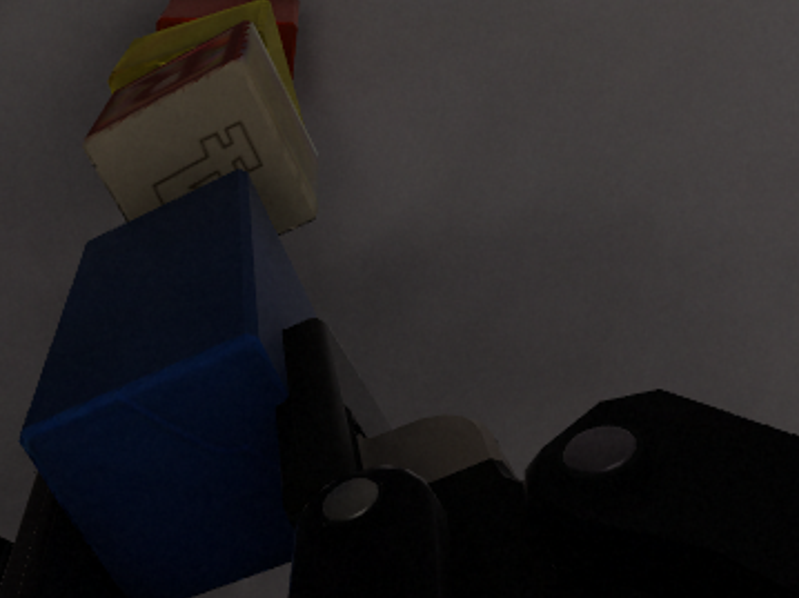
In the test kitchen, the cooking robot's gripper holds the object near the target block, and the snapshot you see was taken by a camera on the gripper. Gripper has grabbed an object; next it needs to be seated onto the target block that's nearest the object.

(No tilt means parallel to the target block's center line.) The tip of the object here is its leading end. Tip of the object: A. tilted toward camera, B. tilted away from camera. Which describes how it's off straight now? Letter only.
B
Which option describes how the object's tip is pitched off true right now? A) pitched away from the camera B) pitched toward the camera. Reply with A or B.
A
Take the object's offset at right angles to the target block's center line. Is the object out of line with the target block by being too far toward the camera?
No
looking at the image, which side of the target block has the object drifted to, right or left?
right
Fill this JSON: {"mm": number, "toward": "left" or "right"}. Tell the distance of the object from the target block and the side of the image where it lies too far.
{"mm": 4.2, "toward": "right"}
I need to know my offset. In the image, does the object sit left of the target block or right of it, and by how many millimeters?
Right of it, 4.2 mm
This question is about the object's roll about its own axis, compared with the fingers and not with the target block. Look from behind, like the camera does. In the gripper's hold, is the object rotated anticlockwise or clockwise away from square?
It's rotated clockwise by 3 degrees.
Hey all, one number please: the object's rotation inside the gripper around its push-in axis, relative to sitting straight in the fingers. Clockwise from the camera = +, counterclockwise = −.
3°
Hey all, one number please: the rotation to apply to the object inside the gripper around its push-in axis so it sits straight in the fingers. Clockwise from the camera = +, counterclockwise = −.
-3°
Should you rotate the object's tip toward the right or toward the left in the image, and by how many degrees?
Toward the right, 4°
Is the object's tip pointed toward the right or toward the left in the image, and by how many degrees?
Toward the left, 4°
